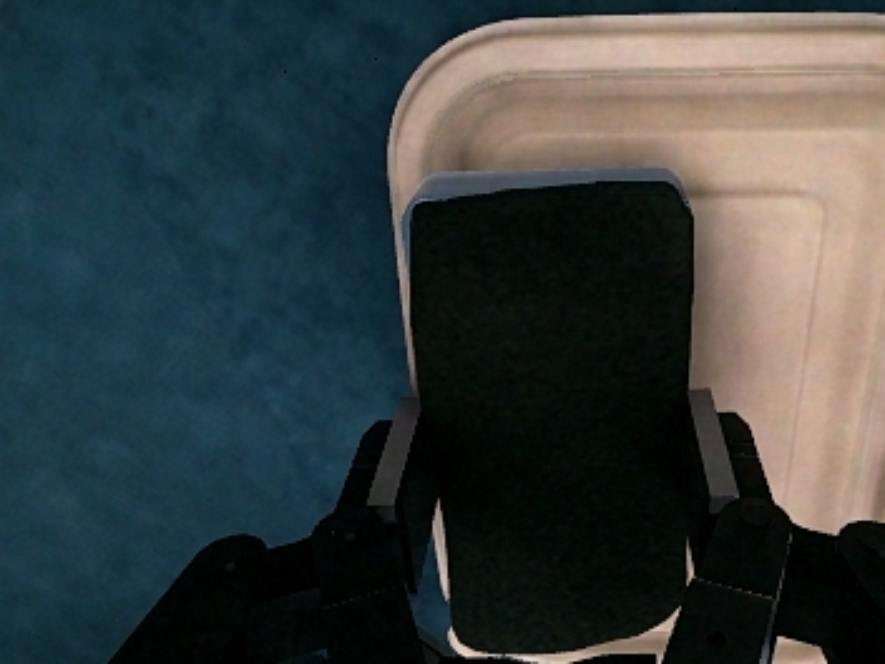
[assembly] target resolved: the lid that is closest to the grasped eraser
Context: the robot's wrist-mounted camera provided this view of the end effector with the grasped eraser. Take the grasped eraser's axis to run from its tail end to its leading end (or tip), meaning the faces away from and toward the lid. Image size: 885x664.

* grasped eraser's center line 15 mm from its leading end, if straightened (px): (552, 431)
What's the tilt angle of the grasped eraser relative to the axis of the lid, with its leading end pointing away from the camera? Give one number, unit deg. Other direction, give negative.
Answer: 0
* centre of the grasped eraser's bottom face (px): (558, 391)
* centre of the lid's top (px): (675, 425)
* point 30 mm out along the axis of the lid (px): (682, 513)
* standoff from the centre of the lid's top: 2 mm
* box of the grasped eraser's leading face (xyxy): [414, 164, 682, 563]
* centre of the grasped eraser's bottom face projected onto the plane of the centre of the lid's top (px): (558, 387)
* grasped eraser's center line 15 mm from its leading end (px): (556, 431)
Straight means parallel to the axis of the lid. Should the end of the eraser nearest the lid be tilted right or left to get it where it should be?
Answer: right
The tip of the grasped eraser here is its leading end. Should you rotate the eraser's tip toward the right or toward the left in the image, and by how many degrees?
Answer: Toward the right, 3°
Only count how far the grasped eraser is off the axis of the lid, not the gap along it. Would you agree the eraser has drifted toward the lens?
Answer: Yes
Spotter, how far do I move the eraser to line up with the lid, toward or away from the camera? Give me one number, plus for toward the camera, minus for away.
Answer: -10 mm
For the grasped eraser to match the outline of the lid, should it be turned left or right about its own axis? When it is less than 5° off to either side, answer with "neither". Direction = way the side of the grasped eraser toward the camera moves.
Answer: neither
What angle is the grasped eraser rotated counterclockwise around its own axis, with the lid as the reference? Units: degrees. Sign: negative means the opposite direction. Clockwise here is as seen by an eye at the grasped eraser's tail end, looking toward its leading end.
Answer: 1
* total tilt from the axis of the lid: 3°
